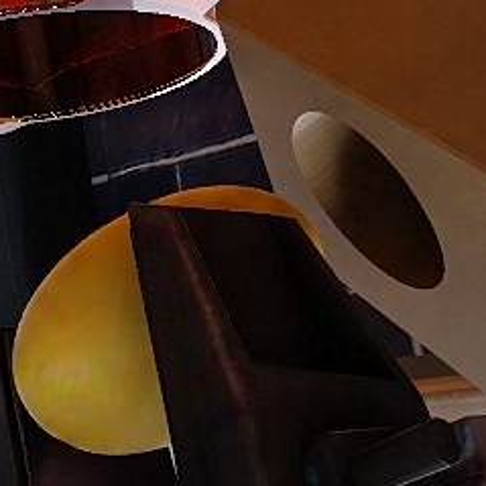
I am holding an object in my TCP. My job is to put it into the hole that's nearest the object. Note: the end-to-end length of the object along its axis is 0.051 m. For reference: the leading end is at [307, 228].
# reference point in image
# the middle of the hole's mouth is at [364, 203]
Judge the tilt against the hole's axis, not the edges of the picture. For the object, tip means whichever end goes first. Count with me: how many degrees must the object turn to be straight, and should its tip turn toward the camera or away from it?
4 degrees, toward the camera.

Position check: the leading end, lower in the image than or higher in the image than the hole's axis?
higher

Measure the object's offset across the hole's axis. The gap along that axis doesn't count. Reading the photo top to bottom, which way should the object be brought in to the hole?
Toward the bottom

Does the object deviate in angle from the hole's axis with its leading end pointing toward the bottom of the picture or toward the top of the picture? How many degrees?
5 degrees down

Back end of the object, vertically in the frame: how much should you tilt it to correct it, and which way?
5°, down
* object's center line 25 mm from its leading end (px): [177, 312]
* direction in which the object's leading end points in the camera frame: [0.81, -0.51, 0.29]
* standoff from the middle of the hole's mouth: 10 mm
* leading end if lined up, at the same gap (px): [318, 240]
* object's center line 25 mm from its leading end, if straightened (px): [185, 325]
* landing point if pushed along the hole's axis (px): [353, 190]
